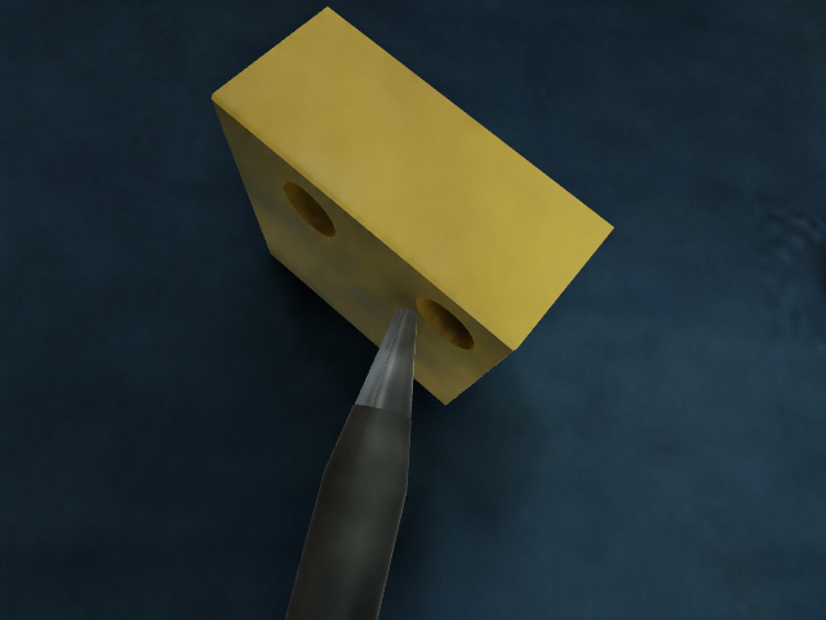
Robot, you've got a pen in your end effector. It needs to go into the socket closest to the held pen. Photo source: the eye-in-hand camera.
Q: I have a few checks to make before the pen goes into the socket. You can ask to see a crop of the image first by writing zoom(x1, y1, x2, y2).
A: zoom(110, 160, 540, 590)
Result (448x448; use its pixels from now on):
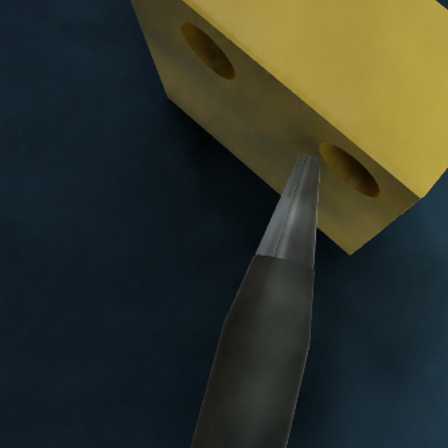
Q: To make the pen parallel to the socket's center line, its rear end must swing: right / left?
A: Left
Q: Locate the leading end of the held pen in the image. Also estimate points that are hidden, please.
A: [309, 159]
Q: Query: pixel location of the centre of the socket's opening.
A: [348, 170]
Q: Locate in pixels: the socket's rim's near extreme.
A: [358, 161]
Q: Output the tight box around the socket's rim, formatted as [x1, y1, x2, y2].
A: [319, 142, 379, 197]
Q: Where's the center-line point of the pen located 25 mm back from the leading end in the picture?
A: [257, 372]
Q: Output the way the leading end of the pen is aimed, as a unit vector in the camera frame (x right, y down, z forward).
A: [0.22, -0.92, 0.32]
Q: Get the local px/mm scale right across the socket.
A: 8.2
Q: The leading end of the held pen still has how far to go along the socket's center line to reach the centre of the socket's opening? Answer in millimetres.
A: 2.0 mm
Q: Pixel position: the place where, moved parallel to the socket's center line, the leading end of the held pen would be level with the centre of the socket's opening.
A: [320, 147]
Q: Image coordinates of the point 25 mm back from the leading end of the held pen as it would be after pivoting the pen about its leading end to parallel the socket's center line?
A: [160, 320]
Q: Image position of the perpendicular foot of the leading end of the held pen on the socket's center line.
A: [338, 182]
